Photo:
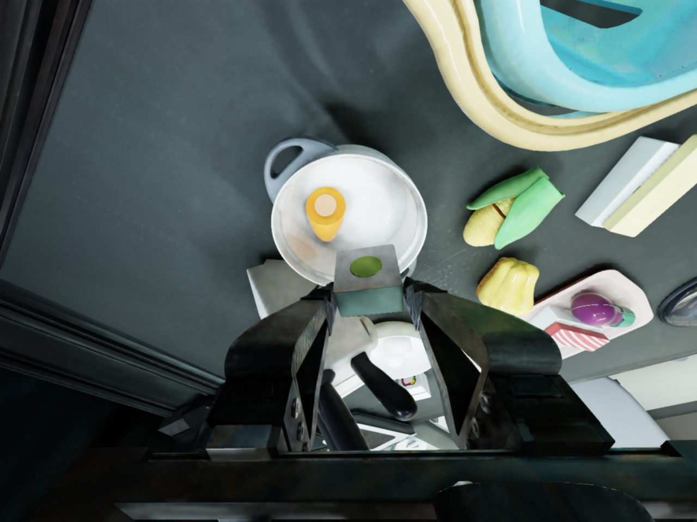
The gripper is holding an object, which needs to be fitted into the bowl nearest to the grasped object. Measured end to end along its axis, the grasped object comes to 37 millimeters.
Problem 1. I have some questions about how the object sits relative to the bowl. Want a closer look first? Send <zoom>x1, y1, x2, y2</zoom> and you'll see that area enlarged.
<zoom>280, 80, 610, 410</zoom>
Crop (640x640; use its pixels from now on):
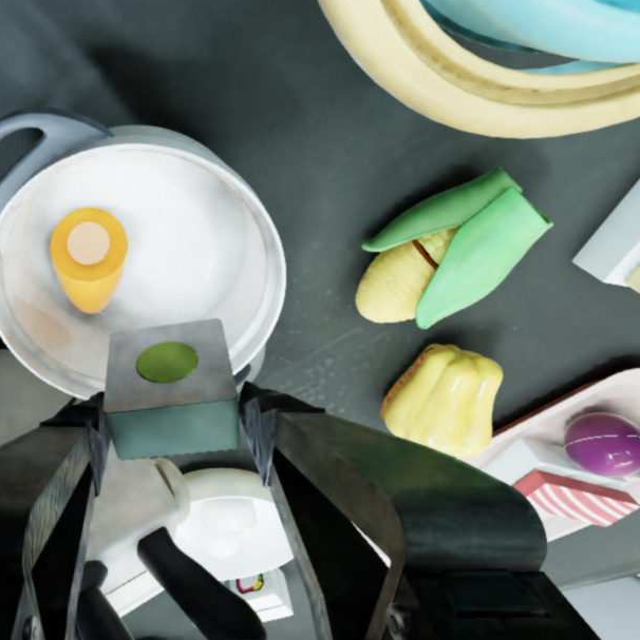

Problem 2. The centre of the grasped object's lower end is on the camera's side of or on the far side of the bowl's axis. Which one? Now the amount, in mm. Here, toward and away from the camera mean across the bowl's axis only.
far side, 1.3 mm

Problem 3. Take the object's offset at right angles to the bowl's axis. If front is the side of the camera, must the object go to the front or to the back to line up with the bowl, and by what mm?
To the front, 1.3 mm.

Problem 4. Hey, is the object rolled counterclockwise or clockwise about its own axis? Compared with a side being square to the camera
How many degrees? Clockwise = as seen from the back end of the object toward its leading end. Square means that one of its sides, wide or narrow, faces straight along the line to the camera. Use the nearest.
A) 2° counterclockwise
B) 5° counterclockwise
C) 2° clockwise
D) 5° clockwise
B

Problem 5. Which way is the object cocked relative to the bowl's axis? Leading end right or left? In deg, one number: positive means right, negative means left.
0

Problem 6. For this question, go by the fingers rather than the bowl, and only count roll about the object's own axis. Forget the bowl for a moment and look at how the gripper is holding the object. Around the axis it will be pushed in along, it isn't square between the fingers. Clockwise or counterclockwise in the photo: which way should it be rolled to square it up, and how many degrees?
clockwise, 8 degrees

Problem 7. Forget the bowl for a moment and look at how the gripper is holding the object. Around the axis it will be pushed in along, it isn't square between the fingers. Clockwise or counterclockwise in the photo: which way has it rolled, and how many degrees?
counterclockwise, 8 degrees
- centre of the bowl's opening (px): [134, 300]
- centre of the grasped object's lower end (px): [168, 349]
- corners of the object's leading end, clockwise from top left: [110, 332], [220, 317], [224, 365], [122, 377]
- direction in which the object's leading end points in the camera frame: [0.02, -0.63, 0.78]
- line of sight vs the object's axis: 39°
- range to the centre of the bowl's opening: 18.4 cm
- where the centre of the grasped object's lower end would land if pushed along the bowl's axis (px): [165, 302]
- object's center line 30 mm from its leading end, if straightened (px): [173, 412]
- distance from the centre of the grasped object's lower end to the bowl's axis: 12.1 mm
